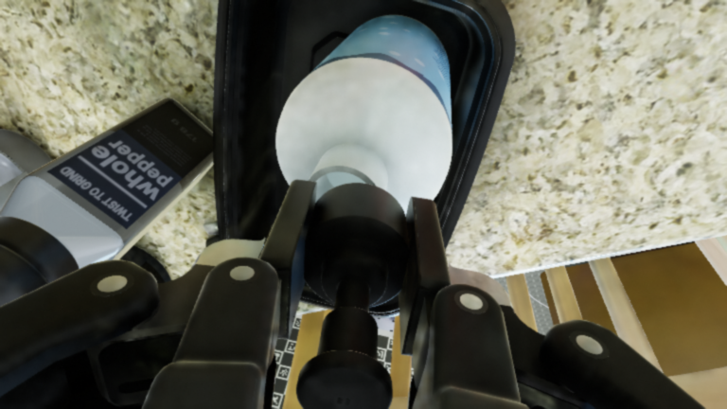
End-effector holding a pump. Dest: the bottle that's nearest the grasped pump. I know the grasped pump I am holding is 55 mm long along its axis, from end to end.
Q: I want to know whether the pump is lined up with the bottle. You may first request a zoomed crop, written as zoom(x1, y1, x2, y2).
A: zoom(120, 10, 510, 400)
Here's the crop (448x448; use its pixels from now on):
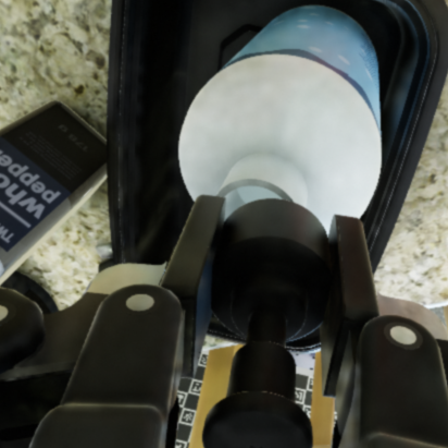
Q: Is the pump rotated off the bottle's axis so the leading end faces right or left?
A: left
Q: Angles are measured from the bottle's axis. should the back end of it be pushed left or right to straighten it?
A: left
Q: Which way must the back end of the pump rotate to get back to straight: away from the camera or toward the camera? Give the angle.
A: Away from the camera, 8°
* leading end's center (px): [273, 248]
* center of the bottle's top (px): [255, 219]
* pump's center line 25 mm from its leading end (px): [268, 311]
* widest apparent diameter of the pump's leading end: 112 px
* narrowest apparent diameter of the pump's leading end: 95 px
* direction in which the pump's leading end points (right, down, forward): [0.03, -0.46, 0.89]
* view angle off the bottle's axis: 35°
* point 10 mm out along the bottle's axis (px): [246, 241]
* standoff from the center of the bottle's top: 8.8 mm
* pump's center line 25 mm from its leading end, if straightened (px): [251, 320]
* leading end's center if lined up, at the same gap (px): [247, 238]
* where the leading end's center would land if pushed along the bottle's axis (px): [279, 228]
